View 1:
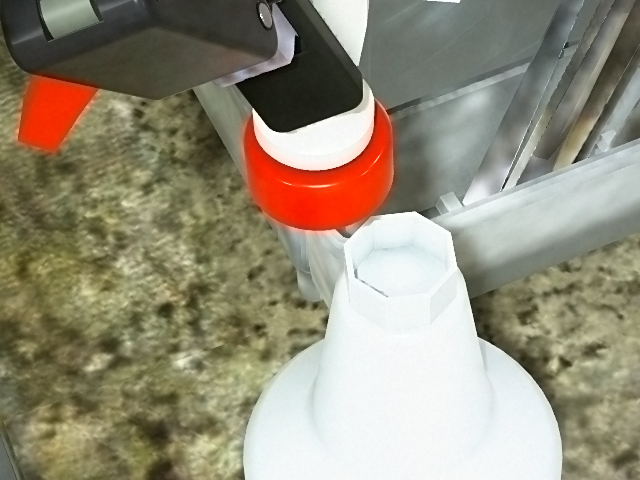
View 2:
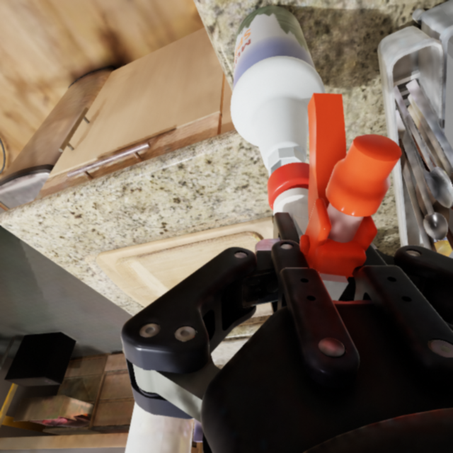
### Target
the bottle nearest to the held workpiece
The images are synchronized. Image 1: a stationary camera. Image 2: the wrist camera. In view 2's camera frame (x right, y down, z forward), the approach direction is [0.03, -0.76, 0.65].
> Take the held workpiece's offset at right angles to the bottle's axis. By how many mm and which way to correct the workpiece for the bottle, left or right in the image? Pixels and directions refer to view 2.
3.6 mm left
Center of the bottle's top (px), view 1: (400, 256)

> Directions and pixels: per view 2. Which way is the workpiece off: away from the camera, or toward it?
toward

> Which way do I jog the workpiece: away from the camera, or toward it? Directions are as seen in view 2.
away
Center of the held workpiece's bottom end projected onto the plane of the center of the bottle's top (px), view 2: (289, 151)
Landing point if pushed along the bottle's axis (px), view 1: (324, 260)
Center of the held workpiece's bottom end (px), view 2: (294, 184)
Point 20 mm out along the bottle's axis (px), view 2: (289, 190)

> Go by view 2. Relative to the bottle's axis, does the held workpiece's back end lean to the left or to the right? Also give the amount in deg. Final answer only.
0°
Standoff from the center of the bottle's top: 0.0331 m
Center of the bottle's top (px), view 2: (286, 171)
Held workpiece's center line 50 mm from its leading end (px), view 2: (305, 249)
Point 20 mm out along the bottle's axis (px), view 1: (399, 204)
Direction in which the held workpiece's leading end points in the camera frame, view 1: [0.04, 0.60, 0.80]
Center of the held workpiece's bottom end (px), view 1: (320, 172)
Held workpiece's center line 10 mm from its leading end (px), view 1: (318, 144)
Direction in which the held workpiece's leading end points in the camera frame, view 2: [0.03, -0.75, 0.66]

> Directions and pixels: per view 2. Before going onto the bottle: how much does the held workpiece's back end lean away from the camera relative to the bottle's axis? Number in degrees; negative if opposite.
-1

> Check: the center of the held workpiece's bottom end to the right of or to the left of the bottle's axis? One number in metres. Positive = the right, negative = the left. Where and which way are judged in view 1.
-0.0178

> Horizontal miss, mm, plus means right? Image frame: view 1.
-17.8 mm
